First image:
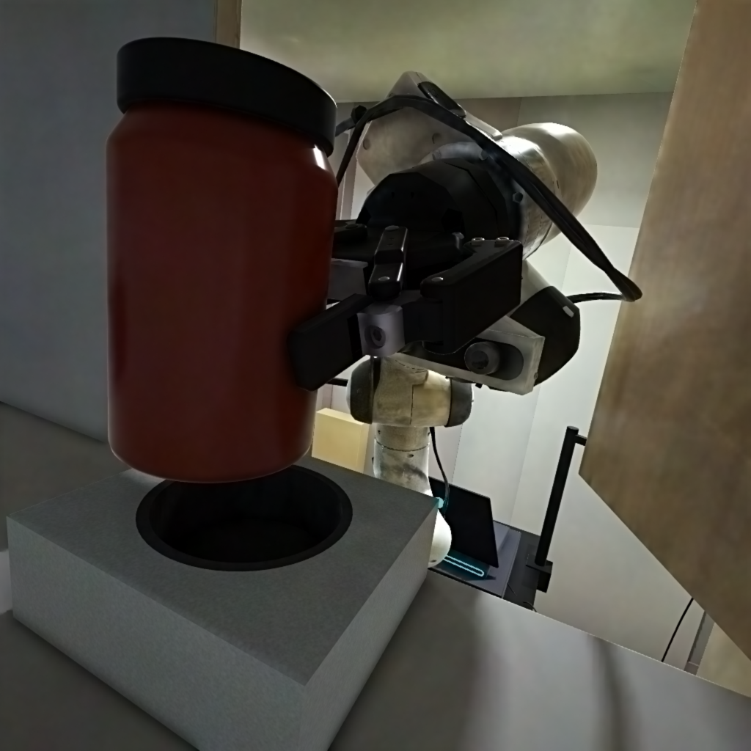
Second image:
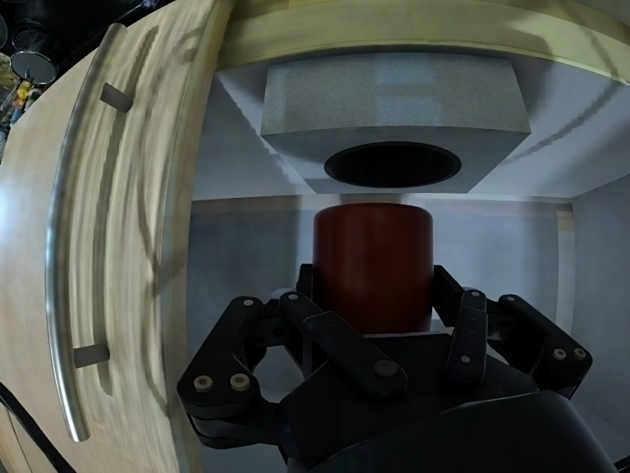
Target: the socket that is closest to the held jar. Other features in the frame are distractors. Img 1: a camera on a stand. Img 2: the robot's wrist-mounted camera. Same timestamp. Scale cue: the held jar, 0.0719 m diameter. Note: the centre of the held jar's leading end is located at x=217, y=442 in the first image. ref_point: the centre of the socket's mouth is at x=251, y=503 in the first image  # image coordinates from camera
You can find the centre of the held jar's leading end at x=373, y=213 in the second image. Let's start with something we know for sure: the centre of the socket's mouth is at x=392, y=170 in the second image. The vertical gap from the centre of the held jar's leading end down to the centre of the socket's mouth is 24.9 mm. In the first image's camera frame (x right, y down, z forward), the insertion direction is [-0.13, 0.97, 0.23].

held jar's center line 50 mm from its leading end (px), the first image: x=224, y=312
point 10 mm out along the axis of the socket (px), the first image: x=252, y=480
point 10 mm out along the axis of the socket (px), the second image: x=393, y=186
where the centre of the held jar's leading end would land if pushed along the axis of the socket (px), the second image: x=372, y=174
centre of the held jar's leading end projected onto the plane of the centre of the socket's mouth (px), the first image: x=214, y=500
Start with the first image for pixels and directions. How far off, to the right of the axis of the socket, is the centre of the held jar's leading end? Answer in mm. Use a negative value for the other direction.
-14.0
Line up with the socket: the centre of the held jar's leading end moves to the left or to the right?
right
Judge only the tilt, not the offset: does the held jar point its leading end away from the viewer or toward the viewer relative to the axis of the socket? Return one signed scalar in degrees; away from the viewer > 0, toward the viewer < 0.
0
